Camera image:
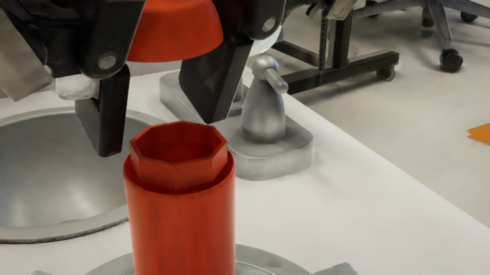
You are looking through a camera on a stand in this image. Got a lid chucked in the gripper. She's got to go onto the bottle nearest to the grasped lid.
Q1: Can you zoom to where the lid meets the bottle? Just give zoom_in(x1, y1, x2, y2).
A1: zoom_in(60, 0, 330, 270)
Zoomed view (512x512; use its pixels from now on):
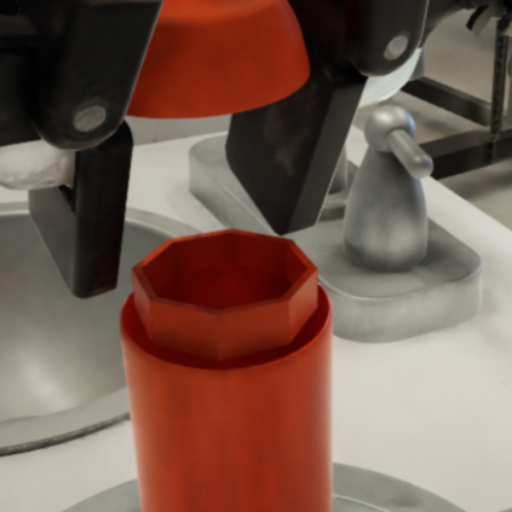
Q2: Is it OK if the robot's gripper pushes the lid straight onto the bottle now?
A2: Not yet. Shift the lid 3 mm right and 4 mm to the near side. Then slide it straight on.
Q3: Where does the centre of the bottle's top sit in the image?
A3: (224,268)
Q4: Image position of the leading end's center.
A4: (192,77)
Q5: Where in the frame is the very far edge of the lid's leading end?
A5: (191,42)
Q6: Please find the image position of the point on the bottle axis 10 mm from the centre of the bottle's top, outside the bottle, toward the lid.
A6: (221,211)
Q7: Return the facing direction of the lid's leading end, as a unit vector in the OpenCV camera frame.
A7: [0.01, 0.88, 0.48]
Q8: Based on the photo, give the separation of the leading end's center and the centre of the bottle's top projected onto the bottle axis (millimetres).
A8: 31 mm
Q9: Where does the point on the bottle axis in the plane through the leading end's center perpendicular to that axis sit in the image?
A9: (215,85)
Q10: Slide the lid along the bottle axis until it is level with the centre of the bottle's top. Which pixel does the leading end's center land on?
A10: (202,257)
